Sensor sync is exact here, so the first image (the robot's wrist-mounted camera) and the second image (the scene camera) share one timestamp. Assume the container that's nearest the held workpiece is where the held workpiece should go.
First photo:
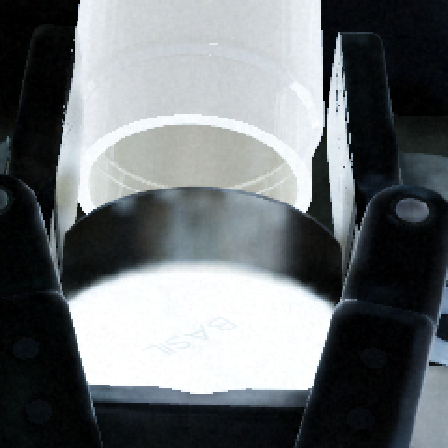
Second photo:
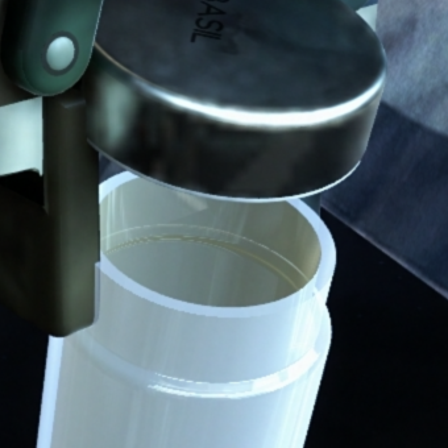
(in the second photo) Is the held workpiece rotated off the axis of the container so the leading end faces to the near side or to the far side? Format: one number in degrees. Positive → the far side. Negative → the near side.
+1

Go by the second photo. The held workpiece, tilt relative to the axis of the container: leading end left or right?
Left

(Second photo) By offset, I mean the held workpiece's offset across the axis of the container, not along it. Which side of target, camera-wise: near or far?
Far.

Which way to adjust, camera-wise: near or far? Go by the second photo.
Near.
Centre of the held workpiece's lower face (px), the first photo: (201, 268)
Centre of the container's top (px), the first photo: (193, 191)
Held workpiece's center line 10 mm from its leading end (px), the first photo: (199, 326)
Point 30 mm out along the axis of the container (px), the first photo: (185, 352)
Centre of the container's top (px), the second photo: (208, 234)
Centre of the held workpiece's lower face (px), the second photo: (215, 111)
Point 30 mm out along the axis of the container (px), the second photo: (240, 54)
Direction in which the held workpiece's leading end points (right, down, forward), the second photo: [-0.20, 0.77, 0.61]
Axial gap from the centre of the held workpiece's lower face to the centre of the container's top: 17.9 mm
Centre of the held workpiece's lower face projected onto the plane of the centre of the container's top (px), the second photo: (197, 214)
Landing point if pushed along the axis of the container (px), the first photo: (205, 174)
